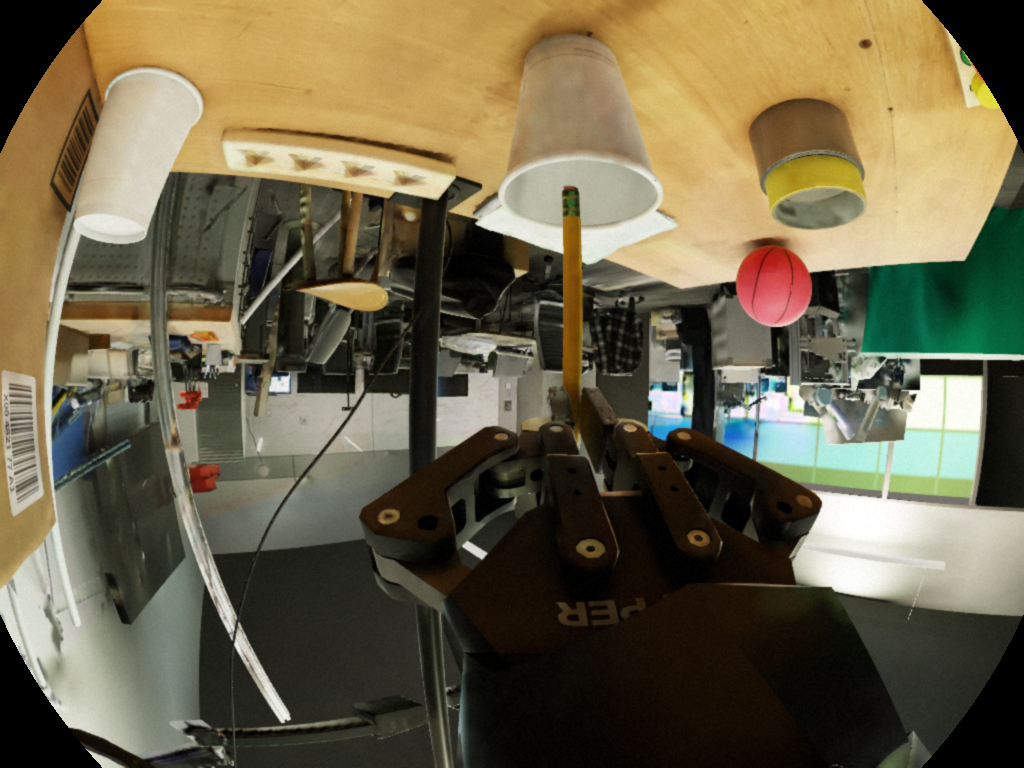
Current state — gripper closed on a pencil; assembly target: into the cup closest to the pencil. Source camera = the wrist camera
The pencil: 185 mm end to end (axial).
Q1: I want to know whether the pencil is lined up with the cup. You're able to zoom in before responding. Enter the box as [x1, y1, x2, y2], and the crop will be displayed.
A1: [450, 10, 800, 360]
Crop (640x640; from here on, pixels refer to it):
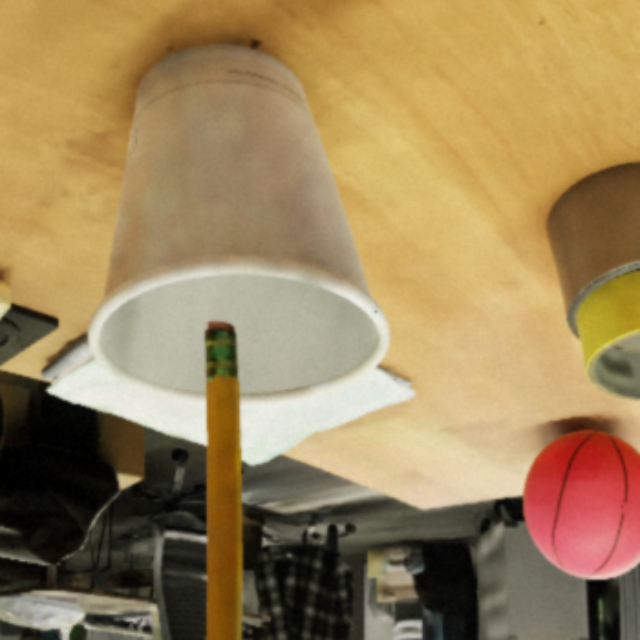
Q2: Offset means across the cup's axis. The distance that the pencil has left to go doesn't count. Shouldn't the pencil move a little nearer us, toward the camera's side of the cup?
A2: No
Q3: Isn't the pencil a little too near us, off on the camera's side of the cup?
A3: Yes
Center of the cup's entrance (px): (239,349)
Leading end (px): (220,322)
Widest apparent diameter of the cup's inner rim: 281 px
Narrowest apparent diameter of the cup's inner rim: 126 px
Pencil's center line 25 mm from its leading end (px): (222,403)
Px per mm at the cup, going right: 3.4
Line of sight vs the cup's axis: 63.2°
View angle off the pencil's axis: 60.3°
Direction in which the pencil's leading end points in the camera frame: [0.02, -1.00, 0.01]
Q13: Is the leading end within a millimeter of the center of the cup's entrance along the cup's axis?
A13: Yes
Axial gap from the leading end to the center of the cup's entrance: 0.1 mm
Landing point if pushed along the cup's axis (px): (220,321)
